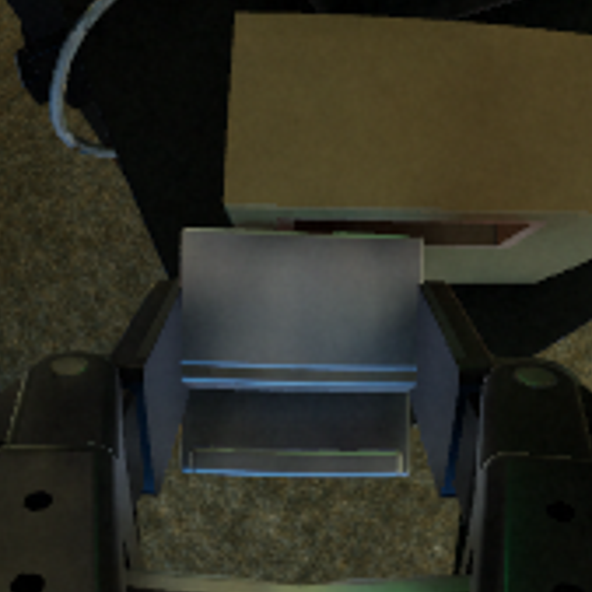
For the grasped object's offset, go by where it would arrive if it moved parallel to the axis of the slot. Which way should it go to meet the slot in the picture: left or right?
Right
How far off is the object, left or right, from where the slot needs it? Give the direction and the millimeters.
20.1 mm left
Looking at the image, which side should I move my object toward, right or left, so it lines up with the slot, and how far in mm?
Right, 20.1 mm
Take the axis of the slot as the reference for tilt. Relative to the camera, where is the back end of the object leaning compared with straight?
Toward the camera
